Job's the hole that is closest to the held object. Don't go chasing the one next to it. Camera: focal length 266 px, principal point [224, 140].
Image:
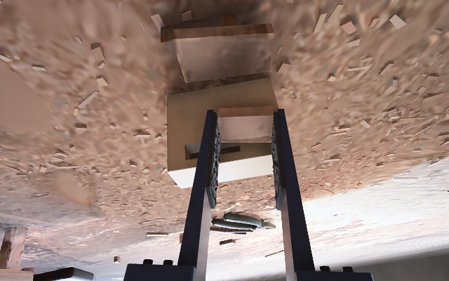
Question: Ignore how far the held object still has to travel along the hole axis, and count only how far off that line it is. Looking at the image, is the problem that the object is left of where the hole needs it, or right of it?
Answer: It's right of it.
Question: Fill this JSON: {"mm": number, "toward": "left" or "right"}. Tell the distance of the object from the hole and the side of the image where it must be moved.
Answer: {"mm": 24, "toward": "left"}
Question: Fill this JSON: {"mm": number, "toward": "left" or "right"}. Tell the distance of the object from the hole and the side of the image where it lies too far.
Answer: {"mm": 24, "toward": "right"}
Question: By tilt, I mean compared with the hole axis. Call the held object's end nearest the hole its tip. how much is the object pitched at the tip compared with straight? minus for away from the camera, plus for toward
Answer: +13°
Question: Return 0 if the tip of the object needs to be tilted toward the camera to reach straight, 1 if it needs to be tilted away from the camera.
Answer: 1
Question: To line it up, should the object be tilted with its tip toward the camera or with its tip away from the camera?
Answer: Tilt it 13° with its tip away from the camera.
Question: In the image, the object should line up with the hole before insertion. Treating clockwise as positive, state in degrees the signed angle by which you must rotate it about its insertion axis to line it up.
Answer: -10°
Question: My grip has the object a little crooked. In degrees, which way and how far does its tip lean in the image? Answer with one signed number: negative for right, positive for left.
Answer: 3°
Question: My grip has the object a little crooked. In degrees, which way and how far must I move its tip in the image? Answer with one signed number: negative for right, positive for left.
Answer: -3°
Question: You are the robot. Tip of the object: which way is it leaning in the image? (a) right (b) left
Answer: b
